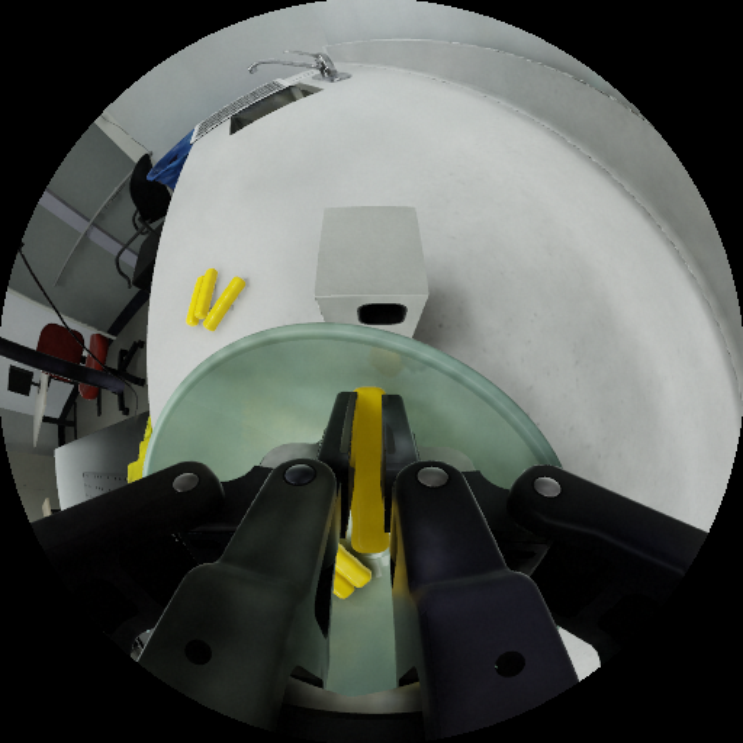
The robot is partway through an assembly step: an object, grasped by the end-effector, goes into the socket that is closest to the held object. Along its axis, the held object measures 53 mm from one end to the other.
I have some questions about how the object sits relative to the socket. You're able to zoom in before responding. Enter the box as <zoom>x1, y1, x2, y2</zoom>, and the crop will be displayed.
<zoom>200, 220, 490, 510</zoom>
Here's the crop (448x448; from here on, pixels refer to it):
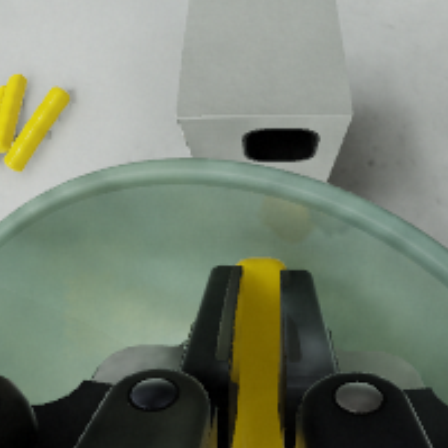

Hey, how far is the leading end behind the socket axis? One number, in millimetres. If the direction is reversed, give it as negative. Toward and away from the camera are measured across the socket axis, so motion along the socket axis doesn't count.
-5.5

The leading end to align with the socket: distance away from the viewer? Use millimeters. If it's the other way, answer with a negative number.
5.5

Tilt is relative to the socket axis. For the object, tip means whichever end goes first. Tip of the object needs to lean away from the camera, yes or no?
No

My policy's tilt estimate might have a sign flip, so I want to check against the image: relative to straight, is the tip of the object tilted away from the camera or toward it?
The tip is tilted away from the camera.

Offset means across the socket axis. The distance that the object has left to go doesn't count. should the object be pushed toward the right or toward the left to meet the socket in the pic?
toward the right

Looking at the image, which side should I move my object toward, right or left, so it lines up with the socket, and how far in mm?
Right, 5.3 mm
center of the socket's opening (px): [280, 146]
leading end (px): [260, 262]
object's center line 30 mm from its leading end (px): [261, 404]
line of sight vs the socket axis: 64 degrees
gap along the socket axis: 29.8 mm
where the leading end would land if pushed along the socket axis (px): [258, 137]
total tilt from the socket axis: 8 degrees
